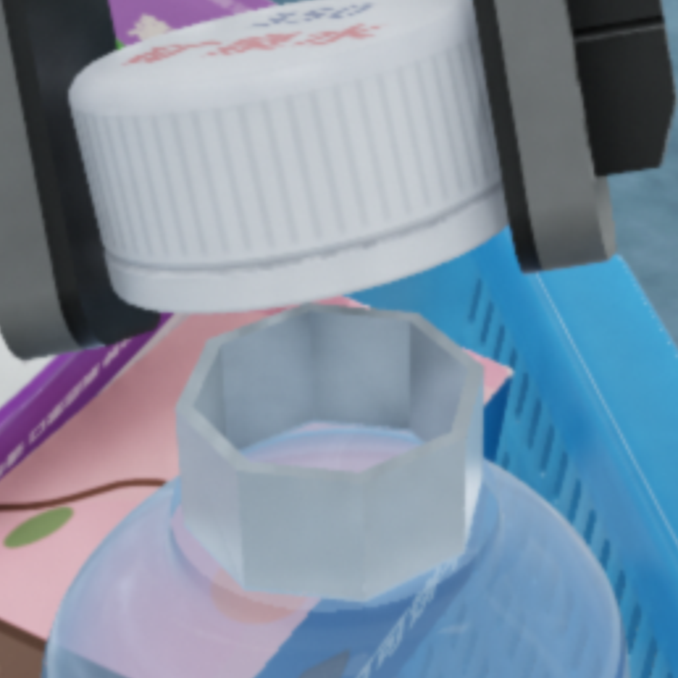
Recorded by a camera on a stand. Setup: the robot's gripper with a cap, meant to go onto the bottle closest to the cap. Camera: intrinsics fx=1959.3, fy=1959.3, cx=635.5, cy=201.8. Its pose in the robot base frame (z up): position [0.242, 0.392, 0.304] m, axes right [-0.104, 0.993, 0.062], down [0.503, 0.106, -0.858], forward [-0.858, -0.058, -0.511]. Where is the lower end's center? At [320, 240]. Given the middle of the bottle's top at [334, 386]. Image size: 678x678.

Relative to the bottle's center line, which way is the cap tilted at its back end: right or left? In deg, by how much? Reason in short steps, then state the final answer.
Lower end at [320, 240]
10 mm back along its center line: [294, 120]
If it were straight, that would be at [317, 130]
The difference has a component of 23.9 px left
At about 12.98 px/mm, that's 23.9 / 12.98 = 1.8 mm
Its back end leans asin(1.8 / 10) = 10° that way, so its lower end points right
=> 10° left
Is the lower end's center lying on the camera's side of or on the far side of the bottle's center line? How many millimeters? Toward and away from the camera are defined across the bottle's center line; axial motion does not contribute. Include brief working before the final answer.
Lower end at [320, 240], bottle at [334, 386]
Gap along the axis ≈ 20.7 mm
Pushed straight on, it lands at [325, 445]
Its miss has a component of 58.5 px towards the camera
Scale that way ≈ 6.93 px/mm
Offset = 58.5 / 6.93 = 8.4 mm
=> 8.4 mm to the camera's side
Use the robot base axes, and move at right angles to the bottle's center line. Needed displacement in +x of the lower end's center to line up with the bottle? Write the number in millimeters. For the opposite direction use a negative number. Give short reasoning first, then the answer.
Move right ≈ 0.9 mm, along [-0.25, 0.97, 0.00]
Move away from the camera ≈ 8.4 mm, along [-0.97, -0.25, 0.00]
x: 0.9 × -0.25 + 8.4 × -0.97 = -8.4 mm
=> -8.4
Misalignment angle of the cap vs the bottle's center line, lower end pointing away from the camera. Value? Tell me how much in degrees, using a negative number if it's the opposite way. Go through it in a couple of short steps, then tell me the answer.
If it were straight, the cap would be seen about 58° from end-on
It's seen about 75° from end-on
Its back end leans 75 - 58 = 17° away from the camera, so its lower end points towards the camera
=> -17
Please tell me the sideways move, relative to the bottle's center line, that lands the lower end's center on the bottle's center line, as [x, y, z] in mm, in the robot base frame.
[-8.4, -1.3, 0.0]
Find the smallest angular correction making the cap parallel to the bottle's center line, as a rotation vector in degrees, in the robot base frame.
[-14, 13, 0]
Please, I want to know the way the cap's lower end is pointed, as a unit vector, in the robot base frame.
[0.22, 0.25, -0.94]
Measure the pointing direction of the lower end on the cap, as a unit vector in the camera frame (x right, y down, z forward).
[0.16, 0.95, 0.27]
